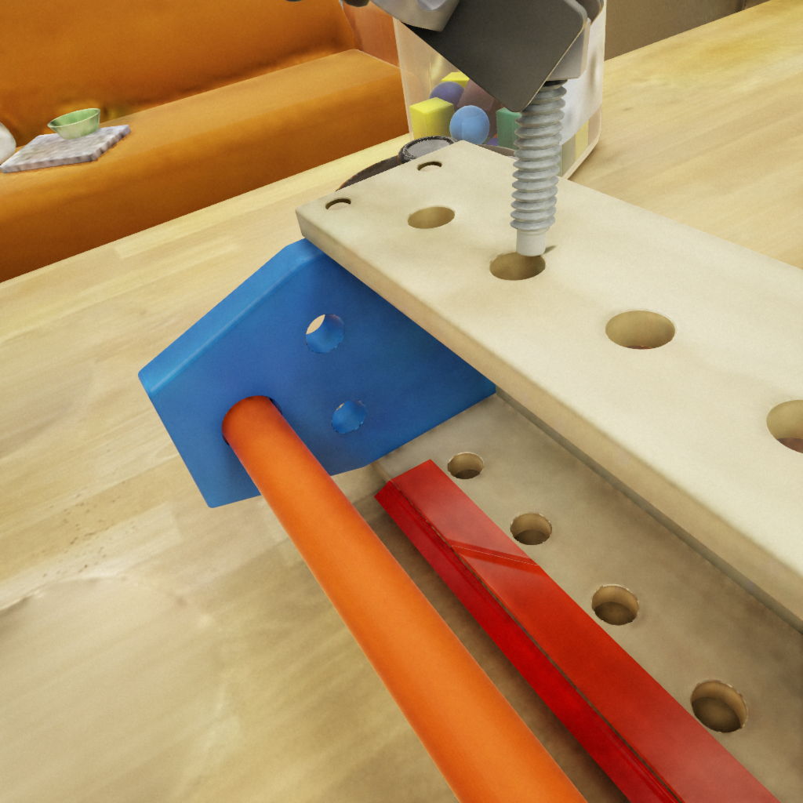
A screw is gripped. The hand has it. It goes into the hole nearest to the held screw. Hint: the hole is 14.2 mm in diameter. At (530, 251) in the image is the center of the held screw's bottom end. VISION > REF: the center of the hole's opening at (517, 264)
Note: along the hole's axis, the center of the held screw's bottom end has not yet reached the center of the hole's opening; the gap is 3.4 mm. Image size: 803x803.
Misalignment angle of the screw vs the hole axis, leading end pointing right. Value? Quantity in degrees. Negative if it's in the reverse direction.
-6

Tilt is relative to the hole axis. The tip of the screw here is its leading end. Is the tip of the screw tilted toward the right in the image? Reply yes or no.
no

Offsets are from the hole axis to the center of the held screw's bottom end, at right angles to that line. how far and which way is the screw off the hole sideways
3.4 mm right

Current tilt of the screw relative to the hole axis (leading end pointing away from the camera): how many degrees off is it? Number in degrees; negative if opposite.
-8

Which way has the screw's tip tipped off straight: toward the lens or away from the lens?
Toward the lens, by 8°.
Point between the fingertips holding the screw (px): (562, 56)
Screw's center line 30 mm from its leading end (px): (539, 127)
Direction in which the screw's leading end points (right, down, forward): [0.04, 0.82, 0.56]
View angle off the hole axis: 60°
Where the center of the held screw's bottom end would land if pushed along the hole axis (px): (530, 263)
